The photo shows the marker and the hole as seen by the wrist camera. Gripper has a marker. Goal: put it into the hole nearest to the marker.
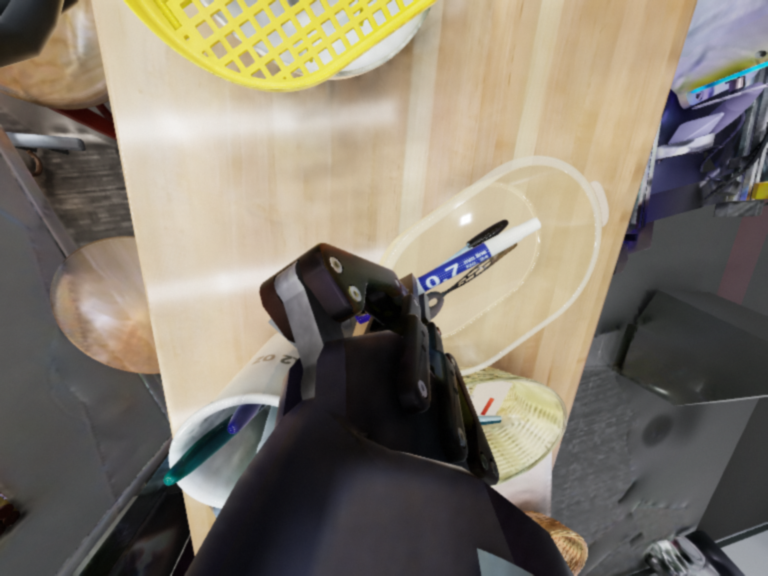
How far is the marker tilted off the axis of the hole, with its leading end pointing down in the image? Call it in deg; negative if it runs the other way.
2
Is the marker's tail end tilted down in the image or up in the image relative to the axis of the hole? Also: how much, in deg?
2° up
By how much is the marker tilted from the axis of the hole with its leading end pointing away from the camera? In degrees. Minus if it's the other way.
-4
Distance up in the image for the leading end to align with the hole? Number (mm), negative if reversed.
3.8
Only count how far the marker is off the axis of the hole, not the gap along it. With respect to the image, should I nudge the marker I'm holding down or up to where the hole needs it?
up
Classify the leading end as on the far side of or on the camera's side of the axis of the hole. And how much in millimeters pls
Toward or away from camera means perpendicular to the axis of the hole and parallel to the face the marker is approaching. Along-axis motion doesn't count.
5.5 mm to the camera's side
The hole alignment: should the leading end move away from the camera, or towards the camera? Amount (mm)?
5.5 mm away
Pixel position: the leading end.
x=358, y=318
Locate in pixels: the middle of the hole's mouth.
x=344, y=320
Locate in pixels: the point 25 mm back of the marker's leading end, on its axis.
x=385, y=304
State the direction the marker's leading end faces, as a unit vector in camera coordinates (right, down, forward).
[-0.83, 0.47, 0.29]
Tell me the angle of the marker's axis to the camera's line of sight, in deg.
64
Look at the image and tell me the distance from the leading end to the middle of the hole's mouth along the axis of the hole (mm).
16.3
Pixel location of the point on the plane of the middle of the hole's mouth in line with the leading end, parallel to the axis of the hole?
x=342, y=326
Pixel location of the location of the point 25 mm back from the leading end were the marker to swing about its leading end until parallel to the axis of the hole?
x=385, y=305
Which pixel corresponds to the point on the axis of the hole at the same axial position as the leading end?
x=359, y=312
